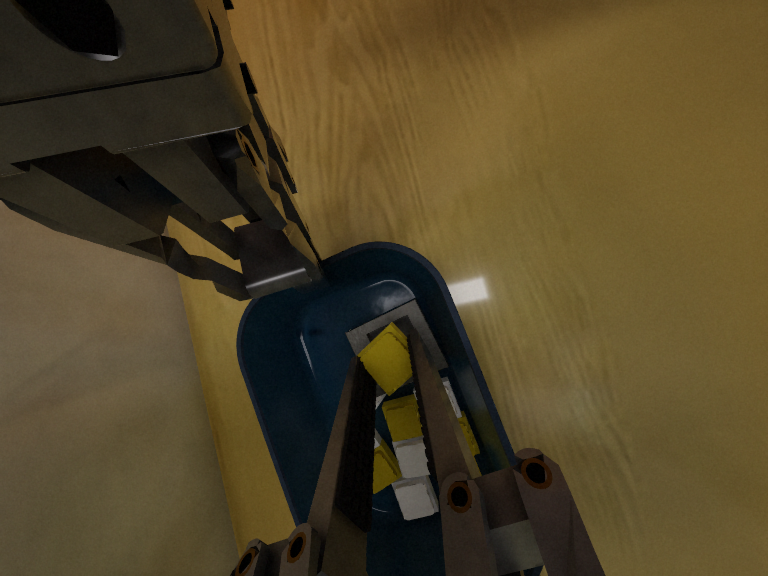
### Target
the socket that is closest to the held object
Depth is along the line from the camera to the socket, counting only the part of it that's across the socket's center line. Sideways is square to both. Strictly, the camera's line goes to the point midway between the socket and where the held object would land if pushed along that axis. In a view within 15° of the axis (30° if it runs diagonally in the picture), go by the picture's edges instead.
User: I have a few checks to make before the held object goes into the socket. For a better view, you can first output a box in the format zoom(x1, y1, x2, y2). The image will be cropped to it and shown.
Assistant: zoom(320, 300, 450, 430)
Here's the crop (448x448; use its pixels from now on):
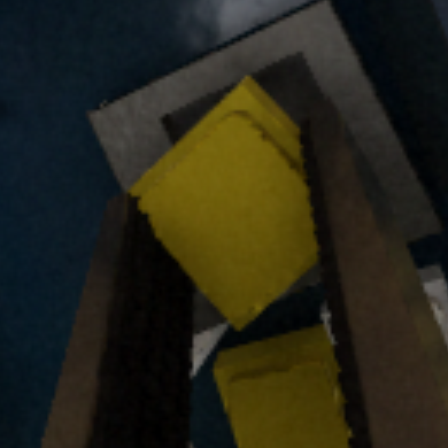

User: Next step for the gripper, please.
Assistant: Roll the held object 18 deg clockwise, as seen from its rear end. Then push it straight in.

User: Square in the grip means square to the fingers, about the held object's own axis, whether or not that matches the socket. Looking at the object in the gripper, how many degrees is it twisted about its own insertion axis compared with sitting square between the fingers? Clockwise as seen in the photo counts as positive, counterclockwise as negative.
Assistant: -17°

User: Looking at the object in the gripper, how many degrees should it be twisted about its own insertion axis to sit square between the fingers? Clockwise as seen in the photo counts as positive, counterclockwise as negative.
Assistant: 17°
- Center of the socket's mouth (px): [264, 157]
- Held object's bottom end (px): [247, 191]
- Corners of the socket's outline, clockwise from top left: [159, 118], [300, 50], [374, 199], [228, 263]
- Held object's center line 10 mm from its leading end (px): [238, 209]
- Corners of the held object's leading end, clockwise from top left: [134, 183], [248, 74], [367, 199], [246, 307]
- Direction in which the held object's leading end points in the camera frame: [0.18, -0.02, 0.98]

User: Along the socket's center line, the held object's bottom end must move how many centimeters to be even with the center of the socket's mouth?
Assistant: Hard to tell from this far: roughly 1.50 to 3.40 cm. A closer look would help.
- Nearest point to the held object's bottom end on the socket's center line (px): [245, 200]
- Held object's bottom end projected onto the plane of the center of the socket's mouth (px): [266, 150]
